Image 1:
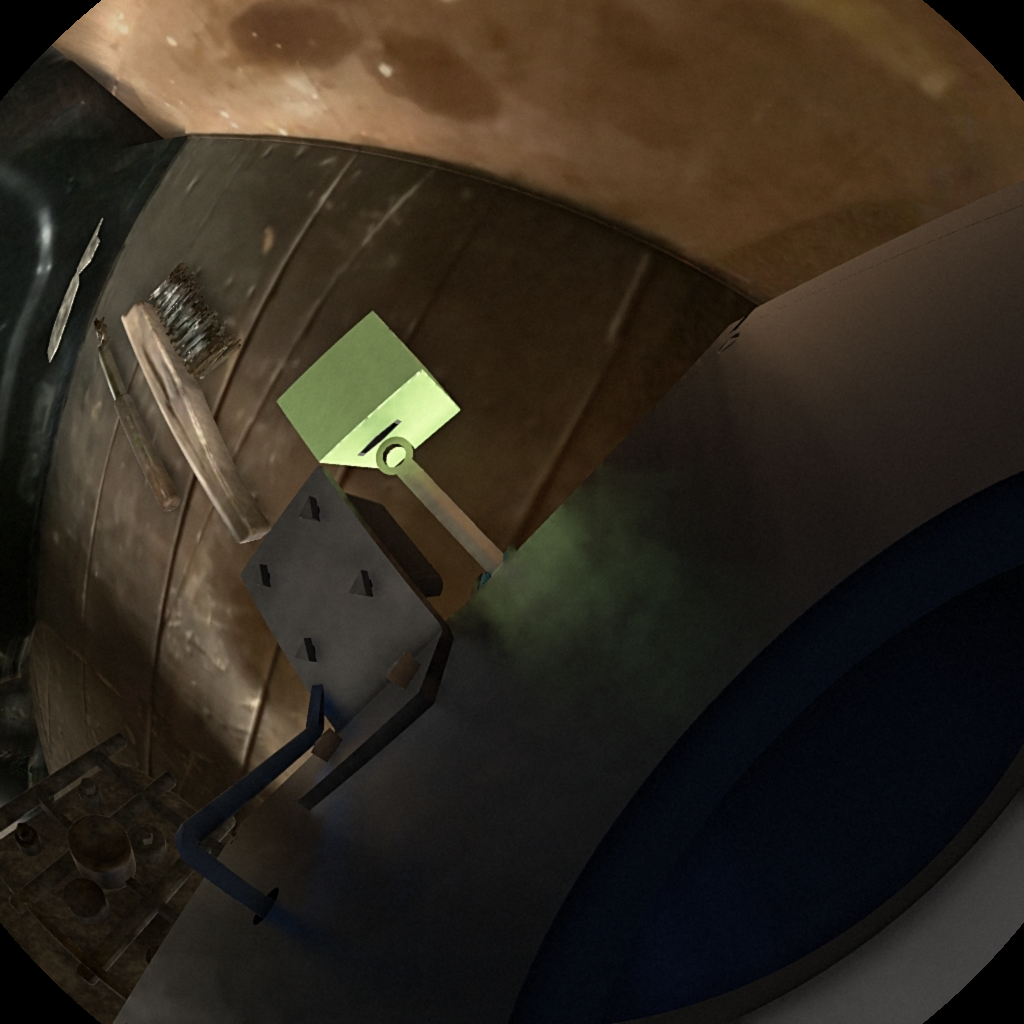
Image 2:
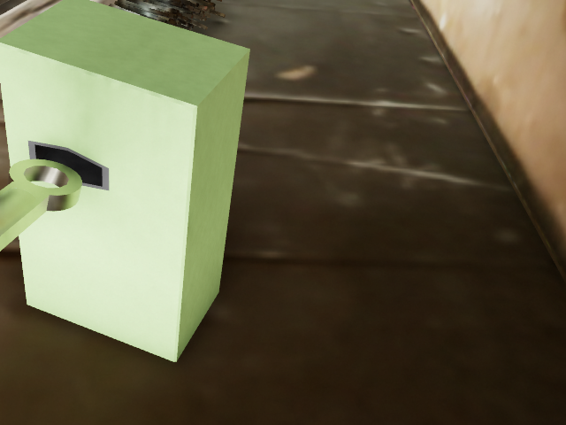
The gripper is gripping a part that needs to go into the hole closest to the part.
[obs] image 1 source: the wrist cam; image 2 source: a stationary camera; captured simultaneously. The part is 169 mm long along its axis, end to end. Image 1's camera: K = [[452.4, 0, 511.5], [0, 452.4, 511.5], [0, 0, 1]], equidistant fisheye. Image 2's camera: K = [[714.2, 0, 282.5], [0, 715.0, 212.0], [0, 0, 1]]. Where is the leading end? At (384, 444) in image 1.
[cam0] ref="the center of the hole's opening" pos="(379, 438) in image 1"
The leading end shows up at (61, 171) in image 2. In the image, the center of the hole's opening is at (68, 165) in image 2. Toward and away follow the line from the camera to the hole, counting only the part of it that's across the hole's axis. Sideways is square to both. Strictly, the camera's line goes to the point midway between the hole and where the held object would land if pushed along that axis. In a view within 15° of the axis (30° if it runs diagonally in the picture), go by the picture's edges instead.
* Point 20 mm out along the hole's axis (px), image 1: (407, 473)
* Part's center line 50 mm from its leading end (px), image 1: (461, 526)
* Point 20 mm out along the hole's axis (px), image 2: (21, 210)
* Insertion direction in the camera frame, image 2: [0.33, -0.57, 0.75]
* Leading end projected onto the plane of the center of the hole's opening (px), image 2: (68, 164)
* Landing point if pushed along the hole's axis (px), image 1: (379, 438)
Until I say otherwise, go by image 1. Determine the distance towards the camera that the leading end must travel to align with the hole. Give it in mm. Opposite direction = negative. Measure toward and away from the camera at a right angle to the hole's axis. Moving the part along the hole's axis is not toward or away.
-0.4
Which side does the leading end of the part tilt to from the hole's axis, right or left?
Left
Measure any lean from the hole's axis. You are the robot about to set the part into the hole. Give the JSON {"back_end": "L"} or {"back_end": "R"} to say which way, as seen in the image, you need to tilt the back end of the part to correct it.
{"back_end": "L"}
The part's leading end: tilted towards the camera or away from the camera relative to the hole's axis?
Away
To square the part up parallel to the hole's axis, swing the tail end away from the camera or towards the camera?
Away
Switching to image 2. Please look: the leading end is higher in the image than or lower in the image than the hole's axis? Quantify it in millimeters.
Higher, 0.2 mm
